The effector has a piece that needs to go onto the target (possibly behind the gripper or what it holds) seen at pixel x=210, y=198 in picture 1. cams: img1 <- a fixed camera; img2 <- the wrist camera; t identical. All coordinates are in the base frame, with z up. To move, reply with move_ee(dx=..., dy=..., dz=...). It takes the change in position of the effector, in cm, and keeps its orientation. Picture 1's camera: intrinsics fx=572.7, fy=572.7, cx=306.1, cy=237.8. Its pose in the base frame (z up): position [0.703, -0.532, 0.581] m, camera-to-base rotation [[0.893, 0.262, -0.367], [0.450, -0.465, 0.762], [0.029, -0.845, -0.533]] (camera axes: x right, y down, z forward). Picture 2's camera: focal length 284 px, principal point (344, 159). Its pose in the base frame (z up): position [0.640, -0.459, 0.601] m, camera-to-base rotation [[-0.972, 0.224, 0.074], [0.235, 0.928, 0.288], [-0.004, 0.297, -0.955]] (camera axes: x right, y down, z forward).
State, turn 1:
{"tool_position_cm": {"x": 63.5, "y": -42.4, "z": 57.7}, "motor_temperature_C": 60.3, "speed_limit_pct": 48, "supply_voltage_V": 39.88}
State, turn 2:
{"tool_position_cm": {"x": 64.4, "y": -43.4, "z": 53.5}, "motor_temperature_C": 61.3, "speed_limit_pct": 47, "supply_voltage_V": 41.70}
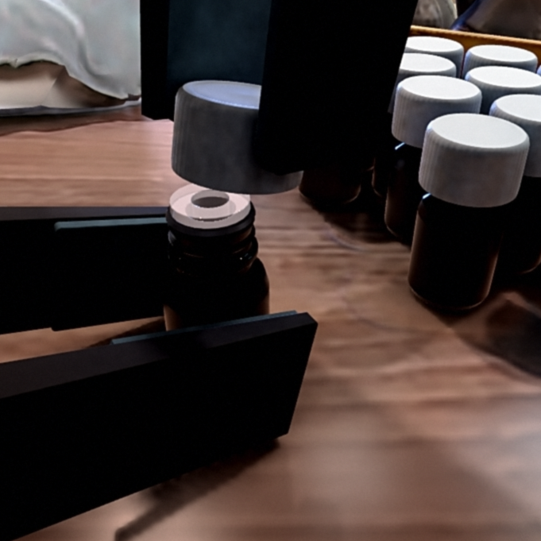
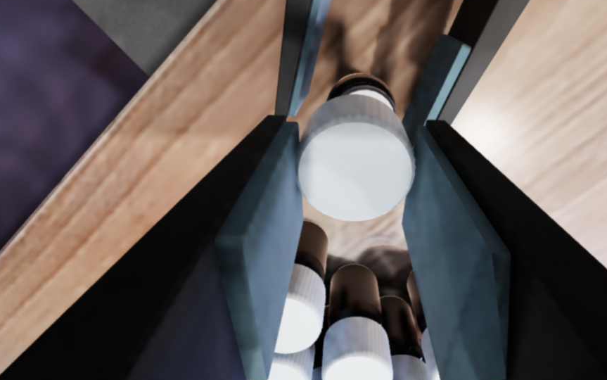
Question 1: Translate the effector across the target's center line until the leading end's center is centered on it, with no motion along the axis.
move_ee(dx=-0.4, dy=-0.4, dz=0.0)
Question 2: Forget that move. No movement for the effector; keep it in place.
move_ee(dx=0.0, dy=0.0, dz=0.0)
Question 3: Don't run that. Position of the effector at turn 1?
{"x": 63.5, "y": -42.4, "z": 57.7}
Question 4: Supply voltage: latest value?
41.70 V
